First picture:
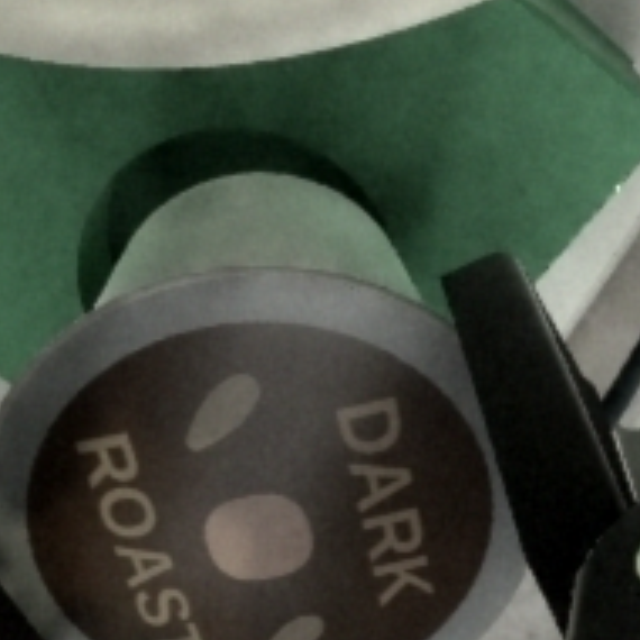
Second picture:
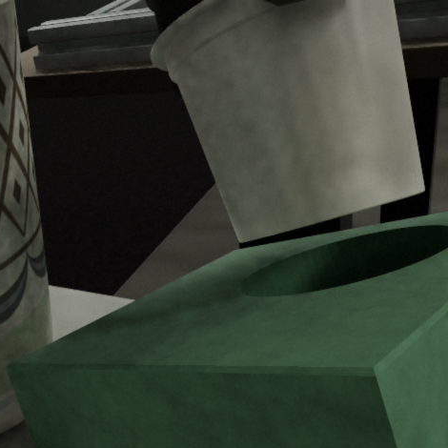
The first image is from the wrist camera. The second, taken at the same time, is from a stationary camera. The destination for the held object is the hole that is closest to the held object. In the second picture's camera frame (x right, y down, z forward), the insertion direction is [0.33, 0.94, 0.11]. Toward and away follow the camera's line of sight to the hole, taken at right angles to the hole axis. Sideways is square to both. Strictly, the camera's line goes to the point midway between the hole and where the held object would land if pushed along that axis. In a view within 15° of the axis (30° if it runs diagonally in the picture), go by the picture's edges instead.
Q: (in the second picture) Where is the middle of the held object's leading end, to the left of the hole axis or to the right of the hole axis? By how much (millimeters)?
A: 0.3 mm left
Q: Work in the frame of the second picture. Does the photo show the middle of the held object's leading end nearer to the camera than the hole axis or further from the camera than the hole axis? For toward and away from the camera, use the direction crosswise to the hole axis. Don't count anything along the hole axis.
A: Further
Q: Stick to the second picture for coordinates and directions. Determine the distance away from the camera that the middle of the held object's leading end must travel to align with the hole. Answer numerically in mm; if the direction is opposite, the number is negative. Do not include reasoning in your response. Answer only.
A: -4.3
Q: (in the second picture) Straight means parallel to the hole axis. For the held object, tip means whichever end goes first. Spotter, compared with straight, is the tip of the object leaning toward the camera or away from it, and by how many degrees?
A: Toward the camera, 7°
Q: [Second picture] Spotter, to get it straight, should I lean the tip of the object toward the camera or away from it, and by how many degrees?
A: Away from the camera, 7°
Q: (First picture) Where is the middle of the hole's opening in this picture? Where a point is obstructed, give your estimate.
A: (234, 285)
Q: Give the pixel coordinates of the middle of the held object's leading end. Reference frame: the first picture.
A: (259, 313)
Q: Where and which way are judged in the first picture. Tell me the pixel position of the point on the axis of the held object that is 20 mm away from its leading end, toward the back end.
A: (258, 395)
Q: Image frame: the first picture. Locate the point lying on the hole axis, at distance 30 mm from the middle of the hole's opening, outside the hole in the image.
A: (193, 398)
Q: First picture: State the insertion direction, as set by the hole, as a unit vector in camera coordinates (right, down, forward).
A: [0.13, -0.49, 0.86]
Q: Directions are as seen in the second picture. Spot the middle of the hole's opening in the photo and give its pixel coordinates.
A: (341, 259)
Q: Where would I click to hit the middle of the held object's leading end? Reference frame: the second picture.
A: (327, 218)
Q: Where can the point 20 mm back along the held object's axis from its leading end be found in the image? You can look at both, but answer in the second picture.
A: (300, 126)
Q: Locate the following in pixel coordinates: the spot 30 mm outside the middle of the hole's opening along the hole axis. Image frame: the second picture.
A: (298, 116)
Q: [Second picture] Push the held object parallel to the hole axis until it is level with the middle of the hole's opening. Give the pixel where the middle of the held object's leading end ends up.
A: (338, 255)
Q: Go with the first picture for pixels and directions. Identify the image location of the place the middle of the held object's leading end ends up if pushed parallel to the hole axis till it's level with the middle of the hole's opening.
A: (267, 286)
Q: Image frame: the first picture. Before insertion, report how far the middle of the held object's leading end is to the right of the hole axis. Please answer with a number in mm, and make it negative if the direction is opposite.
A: 4.1
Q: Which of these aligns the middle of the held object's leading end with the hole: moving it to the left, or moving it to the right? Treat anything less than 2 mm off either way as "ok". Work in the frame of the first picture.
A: Left
